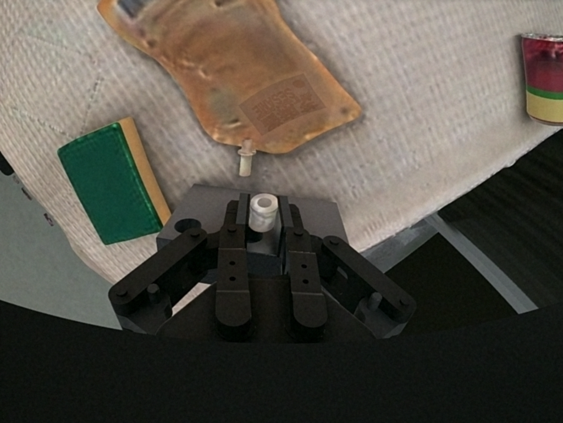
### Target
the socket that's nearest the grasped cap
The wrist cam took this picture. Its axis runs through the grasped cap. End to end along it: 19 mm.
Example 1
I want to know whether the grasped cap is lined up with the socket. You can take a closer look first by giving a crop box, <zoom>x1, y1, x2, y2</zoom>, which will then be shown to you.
<zoom>200, 170, 300, 270</zoom>
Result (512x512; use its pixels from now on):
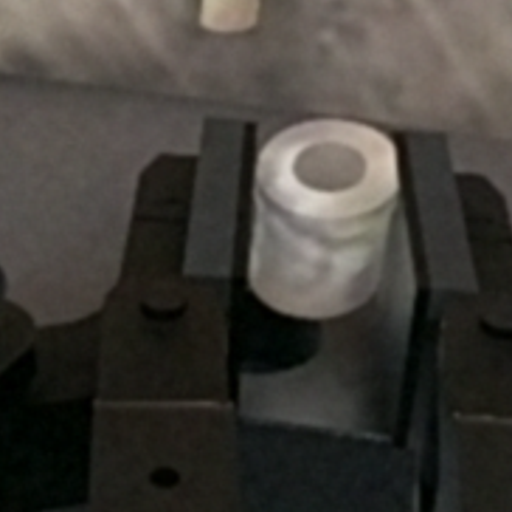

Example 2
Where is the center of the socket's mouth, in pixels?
(251, 330)

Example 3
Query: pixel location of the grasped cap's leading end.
(310, 279)

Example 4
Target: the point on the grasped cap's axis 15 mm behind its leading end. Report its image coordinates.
(325, 187)

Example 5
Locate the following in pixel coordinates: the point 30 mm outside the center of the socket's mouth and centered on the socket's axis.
(272, 114)

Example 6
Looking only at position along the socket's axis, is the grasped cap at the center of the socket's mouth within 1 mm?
No

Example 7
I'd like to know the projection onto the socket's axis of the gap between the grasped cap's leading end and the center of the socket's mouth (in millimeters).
6 mm

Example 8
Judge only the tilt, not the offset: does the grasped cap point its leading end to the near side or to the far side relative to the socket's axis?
Far side

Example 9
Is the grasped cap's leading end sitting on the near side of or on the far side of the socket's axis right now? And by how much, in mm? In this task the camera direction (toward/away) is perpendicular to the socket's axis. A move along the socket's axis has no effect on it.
Far side, 3 mm

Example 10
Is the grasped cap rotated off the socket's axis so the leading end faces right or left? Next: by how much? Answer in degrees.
Left, 1 degree
